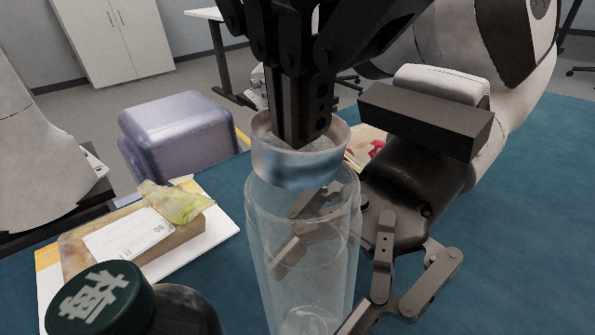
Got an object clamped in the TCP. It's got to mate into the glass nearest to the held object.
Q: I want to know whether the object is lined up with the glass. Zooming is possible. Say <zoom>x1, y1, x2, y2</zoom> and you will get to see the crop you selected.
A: <zoom>200, 80, 390, 270</zoom>
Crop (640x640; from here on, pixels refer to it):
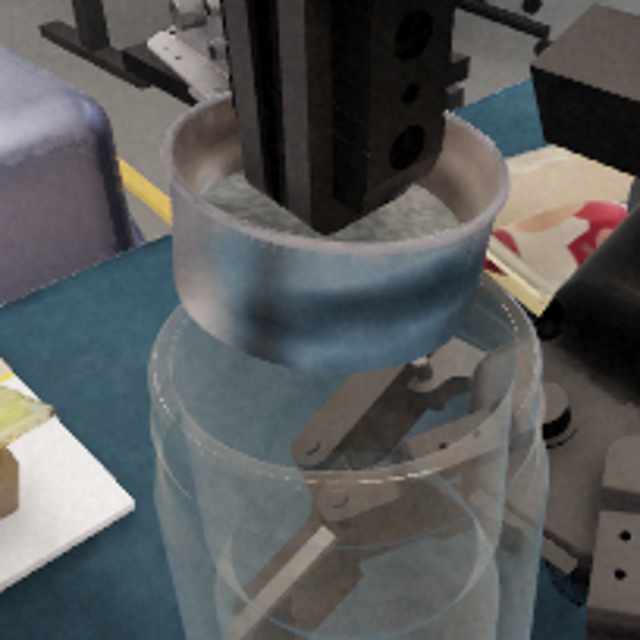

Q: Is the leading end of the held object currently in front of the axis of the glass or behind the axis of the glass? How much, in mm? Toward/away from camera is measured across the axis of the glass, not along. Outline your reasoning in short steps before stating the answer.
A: Leading end at (324, 275), glass at (342, 343)
Gap along the axis ≈ 7.8 mm
Pushed straight in, it lands at (327, 314)
Its miss has a component of 29.2 px away from the viewer
Scale that way ≈ 3.82 px/mm
Offset = 29.2 / 3.82 = 7.6 mm
=> behind, 7.6 mm

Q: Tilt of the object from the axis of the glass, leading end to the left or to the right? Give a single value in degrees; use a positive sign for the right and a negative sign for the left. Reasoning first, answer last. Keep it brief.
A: Leading end at (324, 275)
10 mm back along its center line: (330, 222)
If it were straight, that would be at (321, 222)
The difference has a component of 9.4 px to the right
At about 6.53 px/mm, that's 9.4 / 6.53 = 1.4 mm
Its back end leans asin(1.4 / 10) = 8° that way, so its leading end points to the left
=> -8
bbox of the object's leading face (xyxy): [173, 199, 472, 373]
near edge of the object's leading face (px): (329, 373)
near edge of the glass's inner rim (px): (351, 470)
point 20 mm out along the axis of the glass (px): (337, 235)
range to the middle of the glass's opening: 14.9 cm
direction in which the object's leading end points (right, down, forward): [-0.09, 0.81, 0.58]
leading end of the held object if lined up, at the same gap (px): (340, 303)
